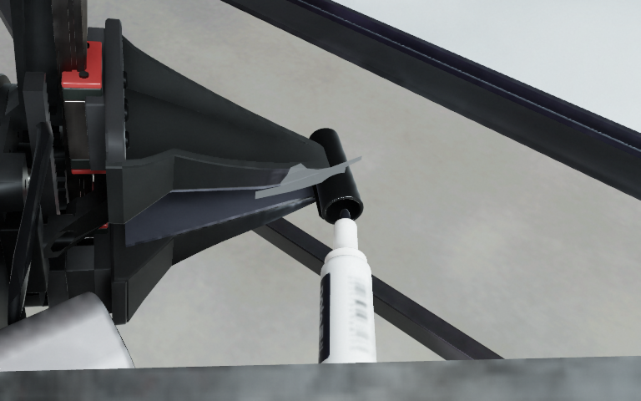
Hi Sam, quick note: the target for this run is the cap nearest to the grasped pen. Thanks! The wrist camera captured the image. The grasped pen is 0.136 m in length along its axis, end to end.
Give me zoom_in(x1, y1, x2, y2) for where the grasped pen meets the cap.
zoom_in(290, 170, 410, 290)
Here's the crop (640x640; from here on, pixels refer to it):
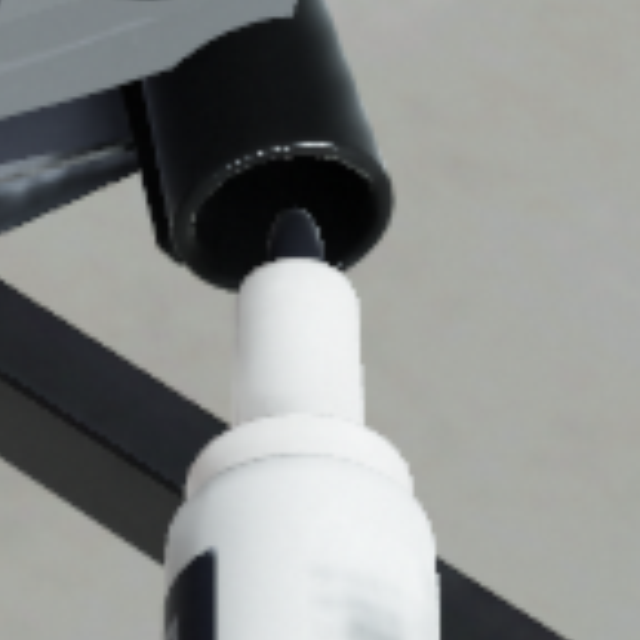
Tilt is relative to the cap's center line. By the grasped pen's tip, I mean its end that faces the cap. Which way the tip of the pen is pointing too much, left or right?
It points too much to the right.
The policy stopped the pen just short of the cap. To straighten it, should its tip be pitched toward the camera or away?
Its tip should be pitched toward the camera.
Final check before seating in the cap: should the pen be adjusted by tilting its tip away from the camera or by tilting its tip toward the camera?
It should be adjusted by tilting its tip 7.6° toward the camera.
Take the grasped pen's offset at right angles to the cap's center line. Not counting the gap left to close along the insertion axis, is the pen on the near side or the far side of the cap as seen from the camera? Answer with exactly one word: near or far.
near
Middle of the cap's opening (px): x=285, y=223
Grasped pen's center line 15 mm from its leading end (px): x=297, y=390
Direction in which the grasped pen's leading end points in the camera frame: [0.02, -0.67, 0.74]
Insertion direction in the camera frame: [-0.18, -0.73, 0.66]
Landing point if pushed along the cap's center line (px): x=283, y=177
